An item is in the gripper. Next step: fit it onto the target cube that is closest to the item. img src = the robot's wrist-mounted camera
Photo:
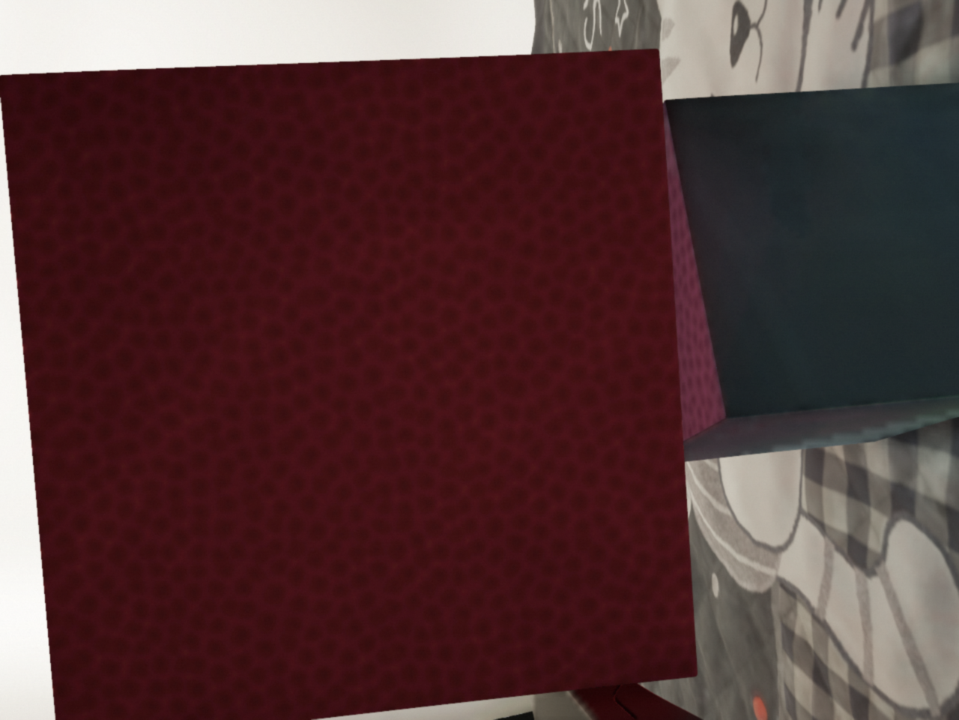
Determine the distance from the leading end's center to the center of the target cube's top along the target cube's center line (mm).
6.5 mm
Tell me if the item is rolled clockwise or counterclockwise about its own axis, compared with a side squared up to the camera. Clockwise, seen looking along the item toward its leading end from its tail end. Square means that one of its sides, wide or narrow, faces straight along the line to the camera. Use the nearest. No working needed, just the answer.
Clockwise
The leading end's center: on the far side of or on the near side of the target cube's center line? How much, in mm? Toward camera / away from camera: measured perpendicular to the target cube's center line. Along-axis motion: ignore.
Far side, 11.6 mm
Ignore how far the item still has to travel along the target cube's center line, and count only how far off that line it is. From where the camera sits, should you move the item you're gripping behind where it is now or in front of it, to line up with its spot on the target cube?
In front
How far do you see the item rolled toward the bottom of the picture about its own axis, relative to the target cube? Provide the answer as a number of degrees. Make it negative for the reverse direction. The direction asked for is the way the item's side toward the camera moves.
16
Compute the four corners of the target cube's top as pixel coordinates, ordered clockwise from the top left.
(663, 97), (726, 420), (630, 469), (592, 234)
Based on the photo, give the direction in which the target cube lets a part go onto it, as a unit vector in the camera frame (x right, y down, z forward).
[0.99, -0.09, 0.11]
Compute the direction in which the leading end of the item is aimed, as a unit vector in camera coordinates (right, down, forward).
[0.99, -0.07, 0.09]
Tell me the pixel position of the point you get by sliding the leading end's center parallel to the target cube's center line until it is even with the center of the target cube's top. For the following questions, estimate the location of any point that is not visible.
(632, 358)
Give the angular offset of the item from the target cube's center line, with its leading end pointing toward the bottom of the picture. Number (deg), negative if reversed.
1
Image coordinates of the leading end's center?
(604, 361)
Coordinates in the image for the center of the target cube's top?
(645, 307)
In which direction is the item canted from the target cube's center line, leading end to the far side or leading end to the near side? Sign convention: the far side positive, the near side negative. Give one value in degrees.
-1
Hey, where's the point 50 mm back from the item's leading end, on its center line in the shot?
(375, 377)
